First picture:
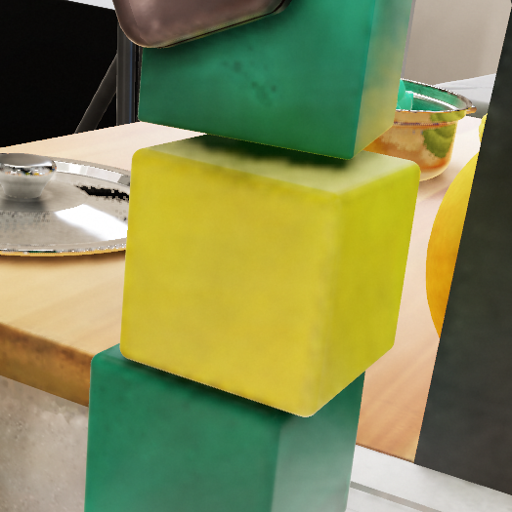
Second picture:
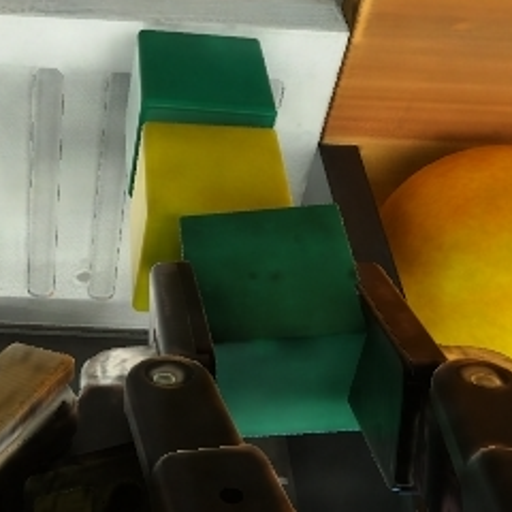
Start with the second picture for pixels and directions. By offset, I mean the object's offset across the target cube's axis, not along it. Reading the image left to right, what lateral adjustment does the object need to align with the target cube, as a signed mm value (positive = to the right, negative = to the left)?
-9.5 mm
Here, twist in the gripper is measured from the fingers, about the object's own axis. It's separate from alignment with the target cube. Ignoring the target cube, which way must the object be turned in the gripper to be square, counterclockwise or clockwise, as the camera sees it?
It must be turned clockwise in the gripper.
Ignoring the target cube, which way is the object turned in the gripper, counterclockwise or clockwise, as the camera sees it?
It's turned counterclockwise in the gripper.
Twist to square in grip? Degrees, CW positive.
+7°
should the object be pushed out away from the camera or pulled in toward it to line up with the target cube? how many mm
pushed out away from the camera, 3.9 mm
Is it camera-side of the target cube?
Yes.
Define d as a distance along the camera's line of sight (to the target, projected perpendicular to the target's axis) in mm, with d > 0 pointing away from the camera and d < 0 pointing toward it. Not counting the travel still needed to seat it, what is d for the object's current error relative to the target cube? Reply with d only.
-3.9
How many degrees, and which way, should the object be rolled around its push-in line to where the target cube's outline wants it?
11° clockwise.
